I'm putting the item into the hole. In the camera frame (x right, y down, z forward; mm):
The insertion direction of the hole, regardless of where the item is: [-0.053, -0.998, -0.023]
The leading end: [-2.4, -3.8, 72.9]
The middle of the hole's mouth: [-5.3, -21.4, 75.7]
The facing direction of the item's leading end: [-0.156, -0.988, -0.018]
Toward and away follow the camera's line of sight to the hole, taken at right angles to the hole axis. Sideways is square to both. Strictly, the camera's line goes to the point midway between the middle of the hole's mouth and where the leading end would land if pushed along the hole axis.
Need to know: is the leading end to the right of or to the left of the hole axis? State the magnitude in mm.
2 mm right
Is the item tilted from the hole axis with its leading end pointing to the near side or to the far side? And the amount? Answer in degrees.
1° to the far side
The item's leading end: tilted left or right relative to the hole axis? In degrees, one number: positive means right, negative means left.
-6
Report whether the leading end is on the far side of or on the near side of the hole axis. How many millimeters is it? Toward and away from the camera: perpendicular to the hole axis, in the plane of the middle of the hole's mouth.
3 mm to the near side
